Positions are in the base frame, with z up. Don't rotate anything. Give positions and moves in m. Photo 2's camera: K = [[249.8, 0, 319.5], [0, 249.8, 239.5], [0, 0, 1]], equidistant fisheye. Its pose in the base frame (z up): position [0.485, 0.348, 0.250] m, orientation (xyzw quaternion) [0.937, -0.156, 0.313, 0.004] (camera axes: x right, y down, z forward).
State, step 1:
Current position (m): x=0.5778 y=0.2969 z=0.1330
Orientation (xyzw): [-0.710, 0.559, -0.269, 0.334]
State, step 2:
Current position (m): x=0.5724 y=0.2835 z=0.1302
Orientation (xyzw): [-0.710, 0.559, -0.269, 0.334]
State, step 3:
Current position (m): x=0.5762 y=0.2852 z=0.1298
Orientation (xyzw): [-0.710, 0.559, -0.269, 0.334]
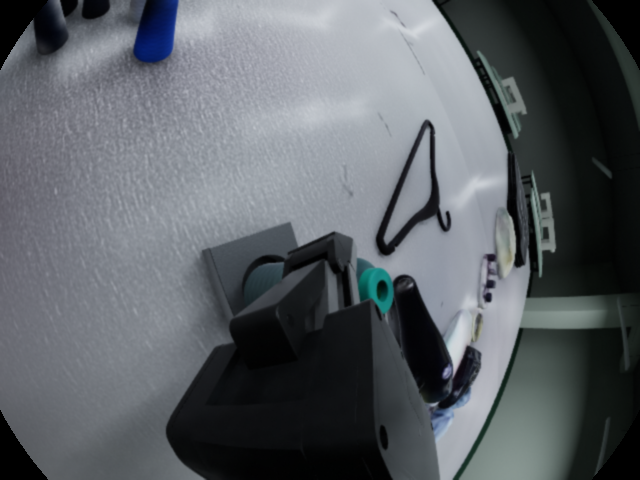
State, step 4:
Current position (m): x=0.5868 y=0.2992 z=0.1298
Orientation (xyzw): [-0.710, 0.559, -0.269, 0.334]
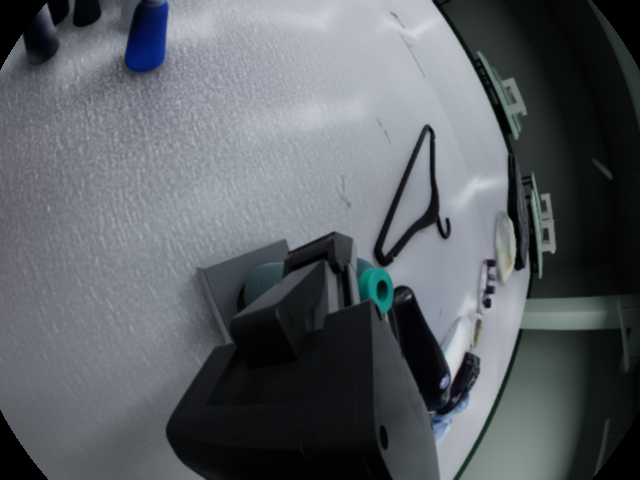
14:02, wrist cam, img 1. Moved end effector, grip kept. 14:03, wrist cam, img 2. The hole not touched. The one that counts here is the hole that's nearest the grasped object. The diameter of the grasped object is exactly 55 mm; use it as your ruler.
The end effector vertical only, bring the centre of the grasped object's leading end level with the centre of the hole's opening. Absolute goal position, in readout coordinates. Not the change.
x=0.5868 y=0.2992 z=0.1197
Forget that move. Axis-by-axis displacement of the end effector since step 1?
x=0.0090 y=0.0023 z=-0.0032
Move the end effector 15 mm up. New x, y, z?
x=0.5868 y=0.2992 z=0.1448
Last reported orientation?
[-0.710, 0.559, -0.269, 0.334]
